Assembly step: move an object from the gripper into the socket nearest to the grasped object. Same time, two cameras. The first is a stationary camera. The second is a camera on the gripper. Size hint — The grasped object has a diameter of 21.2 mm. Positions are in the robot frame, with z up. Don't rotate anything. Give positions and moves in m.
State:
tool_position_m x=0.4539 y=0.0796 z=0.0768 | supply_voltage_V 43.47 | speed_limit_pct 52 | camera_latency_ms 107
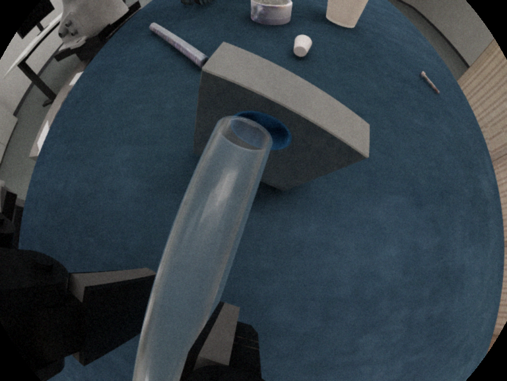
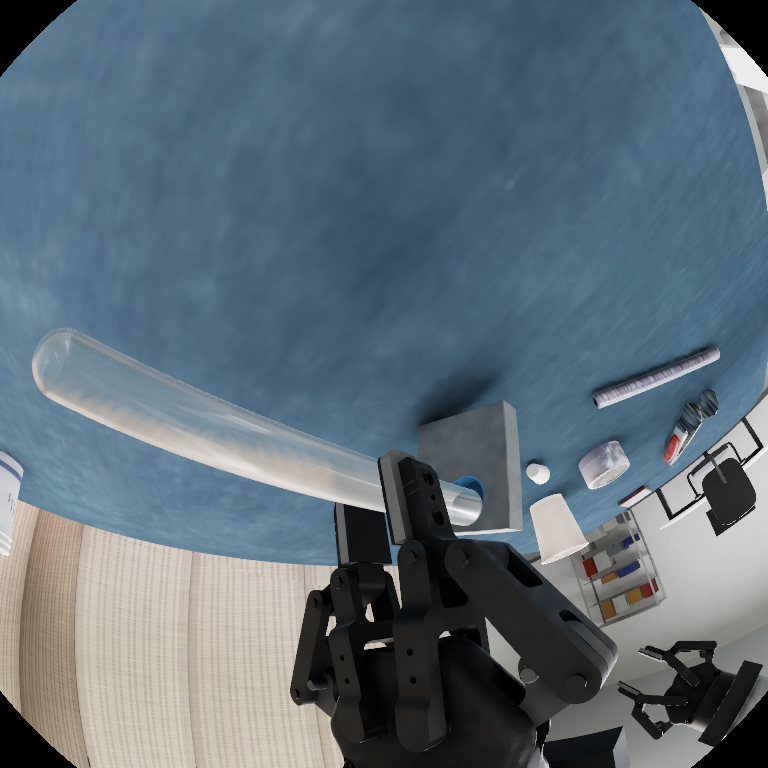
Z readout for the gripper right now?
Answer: 0.0768
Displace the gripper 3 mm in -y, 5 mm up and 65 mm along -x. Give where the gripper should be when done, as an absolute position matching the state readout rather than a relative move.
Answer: x=0.3889 y=0.0766 z=0.0818
